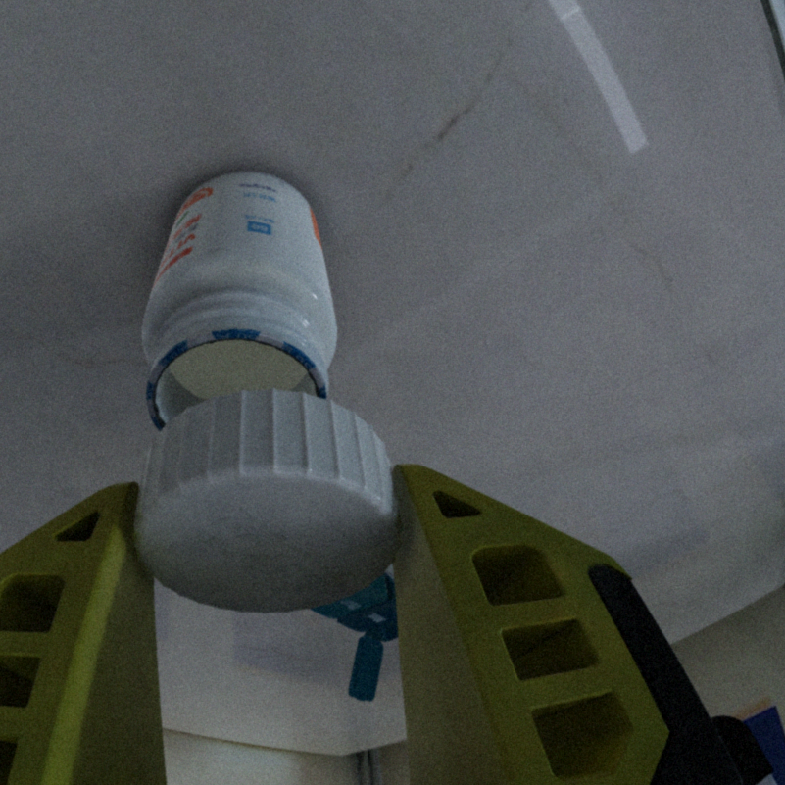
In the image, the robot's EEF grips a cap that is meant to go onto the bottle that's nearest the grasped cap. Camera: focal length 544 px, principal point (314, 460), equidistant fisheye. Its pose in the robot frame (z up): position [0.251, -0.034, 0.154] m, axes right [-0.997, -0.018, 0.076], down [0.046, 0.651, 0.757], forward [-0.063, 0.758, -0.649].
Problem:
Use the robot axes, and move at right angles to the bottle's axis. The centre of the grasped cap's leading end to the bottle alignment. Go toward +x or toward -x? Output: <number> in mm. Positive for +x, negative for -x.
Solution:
5.7
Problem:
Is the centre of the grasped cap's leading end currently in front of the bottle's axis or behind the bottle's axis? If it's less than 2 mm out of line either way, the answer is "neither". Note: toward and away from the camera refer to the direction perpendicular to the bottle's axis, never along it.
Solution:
neither
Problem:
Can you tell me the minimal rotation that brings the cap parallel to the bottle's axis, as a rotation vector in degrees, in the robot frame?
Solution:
[-1, -1, 0]
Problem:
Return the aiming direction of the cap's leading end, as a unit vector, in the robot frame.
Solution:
[-0.01, 0.01, -1.00]
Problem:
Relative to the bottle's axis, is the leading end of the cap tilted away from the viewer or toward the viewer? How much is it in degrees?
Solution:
Away, 1 degree
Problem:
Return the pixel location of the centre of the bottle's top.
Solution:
(235, 406)
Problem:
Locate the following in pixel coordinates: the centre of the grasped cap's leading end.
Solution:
(266, 481)
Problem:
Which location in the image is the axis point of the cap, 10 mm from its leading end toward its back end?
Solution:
(267, 529)
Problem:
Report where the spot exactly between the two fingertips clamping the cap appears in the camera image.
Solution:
(265, 472)
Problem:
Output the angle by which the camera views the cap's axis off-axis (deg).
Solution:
51 degrees
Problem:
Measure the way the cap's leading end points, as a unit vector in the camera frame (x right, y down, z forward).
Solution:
[-0.07, -0.75, 0.66]
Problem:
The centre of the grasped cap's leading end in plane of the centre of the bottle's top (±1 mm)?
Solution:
No
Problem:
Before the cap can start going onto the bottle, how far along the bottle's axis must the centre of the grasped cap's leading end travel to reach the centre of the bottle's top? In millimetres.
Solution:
19.1 mm
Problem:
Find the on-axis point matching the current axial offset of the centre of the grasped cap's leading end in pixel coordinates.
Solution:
(233, 484)
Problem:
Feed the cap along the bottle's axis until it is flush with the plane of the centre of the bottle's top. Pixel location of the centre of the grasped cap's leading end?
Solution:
(265, 403)
